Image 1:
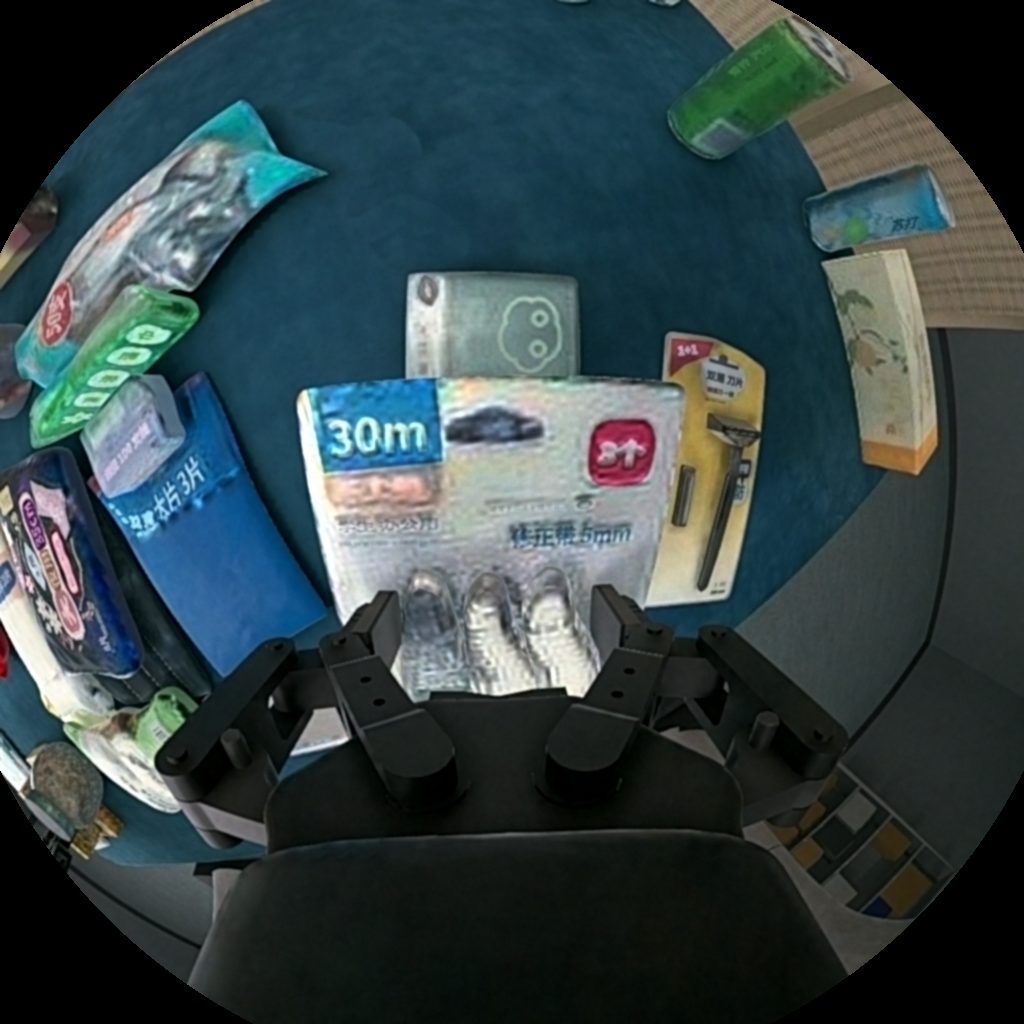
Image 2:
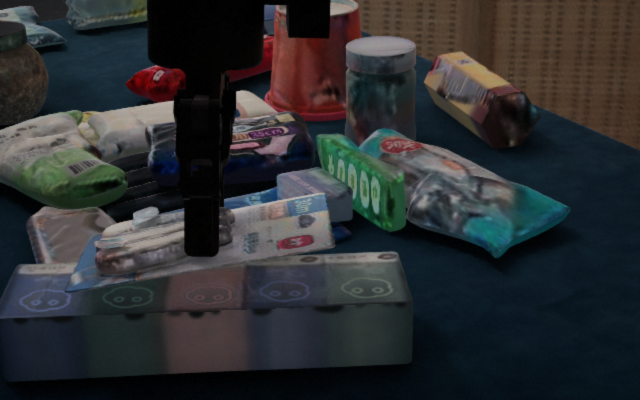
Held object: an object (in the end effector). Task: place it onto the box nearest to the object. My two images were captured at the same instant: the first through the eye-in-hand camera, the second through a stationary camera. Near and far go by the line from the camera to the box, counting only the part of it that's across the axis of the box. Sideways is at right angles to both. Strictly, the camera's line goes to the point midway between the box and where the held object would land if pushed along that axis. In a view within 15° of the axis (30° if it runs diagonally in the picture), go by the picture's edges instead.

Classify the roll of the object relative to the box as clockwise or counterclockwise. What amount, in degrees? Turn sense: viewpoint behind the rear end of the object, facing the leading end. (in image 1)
counterclockwise, 1 degree
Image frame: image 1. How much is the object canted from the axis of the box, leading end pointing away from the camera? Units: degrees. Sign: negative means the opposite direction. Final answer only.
-5
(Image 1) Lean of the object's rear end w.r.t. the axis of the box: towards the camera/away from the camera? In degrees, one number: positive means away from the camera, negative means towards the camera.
5
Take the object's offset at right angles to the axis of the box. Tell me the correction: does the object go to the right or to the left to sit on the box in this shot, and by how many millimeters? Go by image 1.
To the right, 5.1 millimeters
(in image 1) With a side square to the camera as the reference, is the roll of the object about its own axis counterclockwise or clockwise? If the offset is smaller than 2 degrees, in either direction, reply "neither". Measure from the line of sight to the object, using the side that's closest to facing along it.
neither
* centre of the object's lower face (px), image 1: x=496, y=610
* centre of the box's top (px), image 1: x=496, y=580
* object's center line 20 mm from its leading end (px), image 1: x=498, y=644
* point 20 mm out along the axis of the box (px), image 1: x=505, y=599
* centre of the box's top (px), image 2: x=206, y=282
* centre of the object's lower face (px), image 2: x=203, y=242
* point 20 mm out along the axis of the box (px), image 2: x=204, y=256
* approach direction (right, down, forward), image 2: [0.02, 0.91, 0.42]
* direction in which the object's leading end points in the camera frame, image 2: [0.18, 0.95, 0.27]
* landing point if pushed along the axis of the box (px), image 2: x=205, y=278
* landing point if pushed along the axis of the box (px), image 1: x=485, y=581
